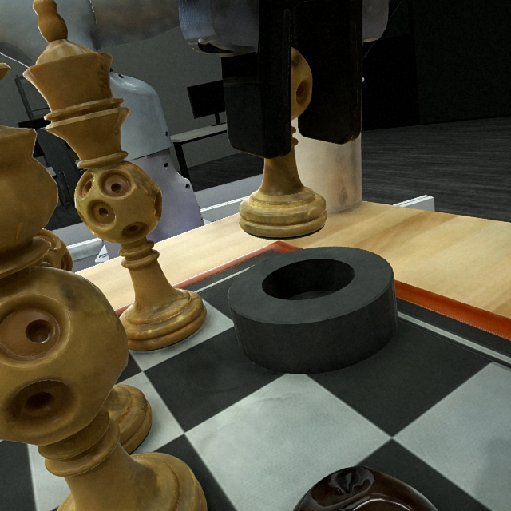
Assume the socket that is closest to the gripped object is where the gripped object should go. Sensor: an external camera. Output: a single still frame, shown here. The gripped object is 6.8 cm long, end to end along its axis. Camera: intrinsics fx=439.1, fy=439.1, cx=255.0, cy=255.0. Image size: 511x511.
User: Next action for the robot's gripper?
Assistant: Tilt the gripped object's top 8 deg to the left and 4 deg away from the viewer, pivoting on its leading end. Move the gripped object 0.50 cm to the right and 0.19 cm away from the viewer. Then push it straight in.
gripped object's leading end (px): [282, 223]
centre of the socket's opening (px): [307, 278]
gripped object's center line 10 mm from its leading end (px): [281, 195]
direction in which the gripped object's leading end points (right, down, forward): [0.07, 0.90, 0.43]
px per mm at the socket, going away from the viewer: 1.2
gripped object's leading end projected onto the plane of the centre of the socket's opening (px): [293, 283]
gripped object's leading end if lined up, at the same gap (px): [296, 219]
